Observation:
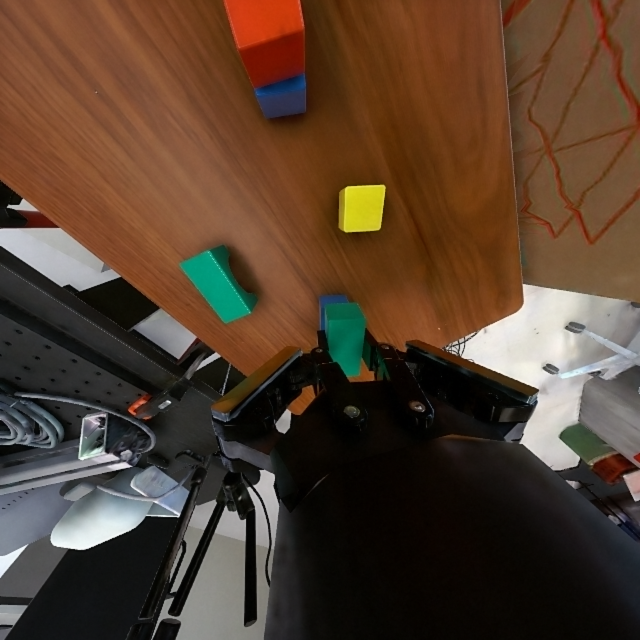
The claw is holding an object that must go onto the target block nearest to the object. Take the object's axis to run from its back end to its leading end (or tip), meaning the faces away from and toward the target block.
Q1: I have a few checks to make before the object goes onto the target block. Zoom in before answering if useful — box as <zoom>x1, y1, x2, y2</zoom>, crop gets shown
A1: <zoom>300, 250, 420, 370</zoom>
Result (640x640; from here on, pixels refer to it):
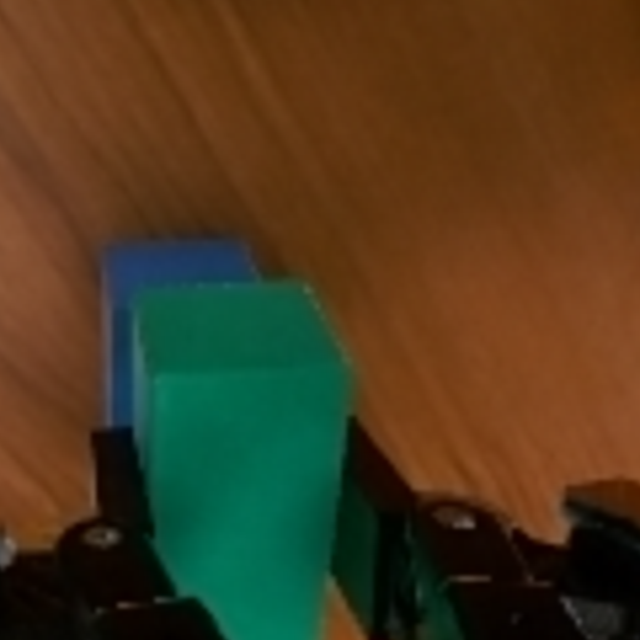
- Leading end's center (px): [213, 434]
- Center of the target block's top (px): [188, 446]
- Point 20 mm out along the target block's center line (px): [204, 511]
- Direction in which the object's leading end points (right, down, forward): [-0.05, -0.51, 0.86]
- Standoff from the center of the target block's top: 9.7 mm
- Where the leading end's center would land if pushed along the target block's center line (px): [205, 405]
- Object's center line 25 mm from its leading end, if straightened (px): [238, 523]
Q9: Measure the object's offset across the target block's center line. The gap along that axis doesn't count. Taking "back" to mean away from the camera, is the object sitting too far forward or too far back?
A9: too far forward
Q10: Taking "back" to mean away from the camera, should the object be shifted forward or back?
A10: back
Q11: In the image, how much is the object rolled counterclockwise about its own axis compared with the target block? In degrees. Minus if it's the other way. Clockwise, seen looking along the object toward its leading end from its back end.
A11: 0
